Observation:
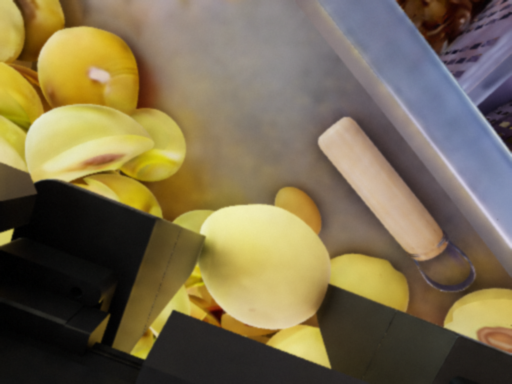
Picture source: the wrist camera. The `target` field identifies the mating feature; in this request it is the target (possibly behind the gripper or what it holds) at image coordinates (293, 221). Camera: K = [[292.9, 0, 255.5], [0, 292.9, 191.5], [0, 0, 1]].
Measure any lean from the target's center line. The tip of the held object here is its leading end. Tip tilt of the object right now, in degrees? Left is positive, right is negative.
+12°

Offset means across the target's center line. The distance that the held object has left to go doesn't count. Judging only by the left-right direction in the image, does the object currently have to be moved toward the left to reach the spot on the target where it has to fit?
No

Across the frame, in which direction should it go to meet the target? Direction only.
right

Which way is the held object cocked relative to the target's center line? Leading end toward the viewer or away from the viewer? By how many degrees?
8° toward

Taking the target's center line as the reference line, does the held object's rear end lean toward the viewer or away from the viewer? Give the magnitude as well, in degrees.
8° away

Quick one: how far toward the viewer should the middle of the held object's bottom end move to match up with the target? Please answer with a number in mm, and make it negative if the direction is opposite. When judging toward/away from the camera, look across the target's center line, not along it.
-4.0

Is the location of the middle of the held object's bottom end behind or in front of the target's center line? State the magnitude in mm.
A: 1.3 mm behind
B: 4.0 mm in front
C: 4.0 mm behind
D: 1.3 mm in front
B
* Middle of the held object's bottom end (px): [264, 260]
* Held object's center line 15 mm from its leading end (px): [259, 284]
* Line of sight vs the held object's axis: 46°
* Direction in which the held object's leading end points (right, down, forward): [0.15, -0.54, 0.83]
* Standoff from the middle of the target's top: 55.7 mm
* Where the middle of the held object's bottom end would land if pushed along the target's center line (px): [287, 212]
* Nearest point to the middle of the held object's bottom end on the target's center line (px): [272, 271]
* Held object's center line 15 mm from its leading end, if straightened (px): [254, 279]
